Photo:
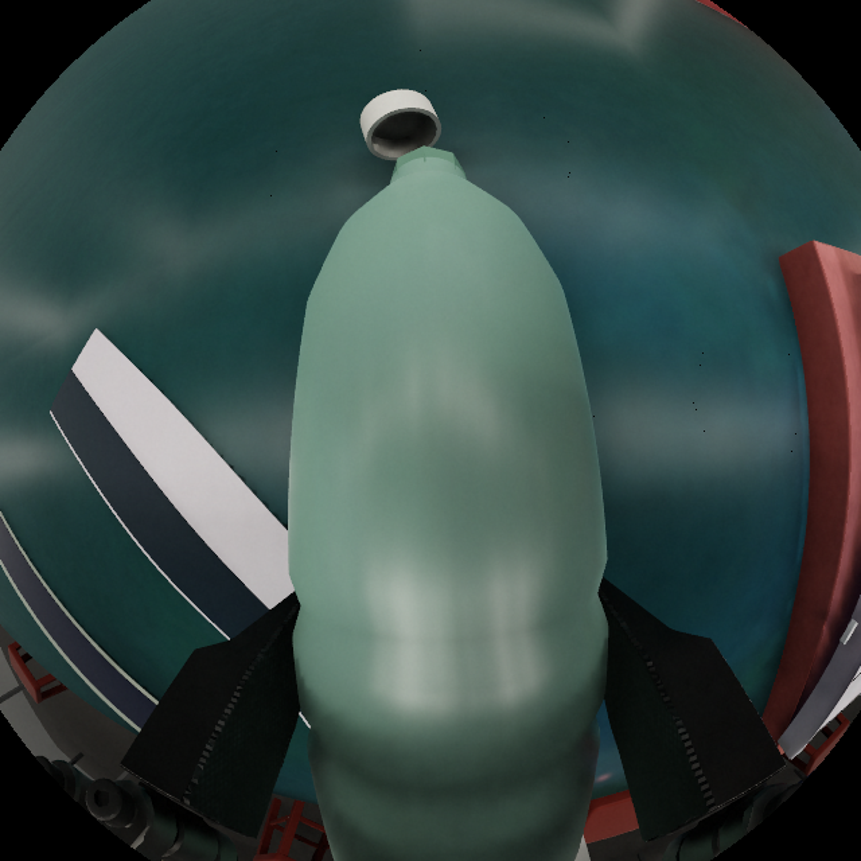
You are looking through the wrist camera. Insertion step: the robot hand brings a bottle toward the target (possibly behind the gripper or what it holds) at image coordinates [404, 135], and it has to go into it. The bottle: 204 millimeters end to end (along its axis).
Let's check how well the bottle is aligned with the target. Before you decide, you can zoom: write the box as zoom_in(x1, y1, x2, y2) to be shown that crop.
zoom_in(260, 60, 670, 470)
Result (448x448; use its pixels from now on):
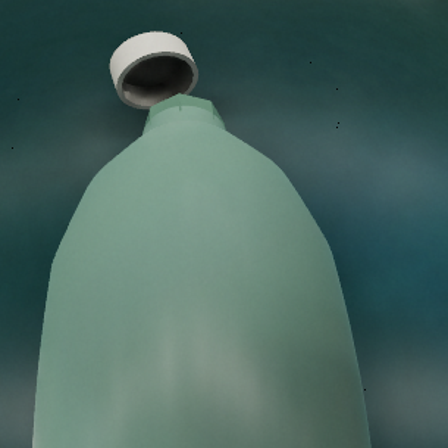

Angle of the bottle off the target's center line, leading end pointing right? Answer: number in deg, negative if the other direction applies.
9

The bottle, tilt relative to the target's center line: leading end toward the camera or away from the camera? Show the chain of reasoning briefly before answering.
If it were straight, the bottle would be seen about 51° from end-on
It's seen about 33° from end-on
Its tail end leans 51 - 33 = 18° toward the camera, so its leading end points away from the camera
=> away

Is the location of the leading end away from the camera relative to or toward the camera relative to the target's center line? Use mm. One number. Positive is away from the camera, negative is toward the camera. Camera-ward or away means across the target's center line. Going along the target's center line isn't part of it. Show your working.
Leading end at [183, 126], target at [158, 82]
Gap along the axis ≈ 31.6 mm
Pushed straight in, it lands at [159, 67]
Its miss has a component of 12.9 px toward the camera
Scale that way ≈ 1.87 px/mm
Offset = 12.9 / 1.87 = 6.9 mm
=> -6.9
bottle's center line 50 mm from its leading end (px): [190, 241]
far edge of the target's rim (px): [166, 103]
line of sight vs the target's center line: 43°
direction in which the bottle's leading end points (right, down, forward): [-0.04, -0.96, 0.28]
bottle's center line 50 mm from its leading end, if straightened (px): [233, 264]
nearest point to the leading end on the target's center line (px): [181, 140]
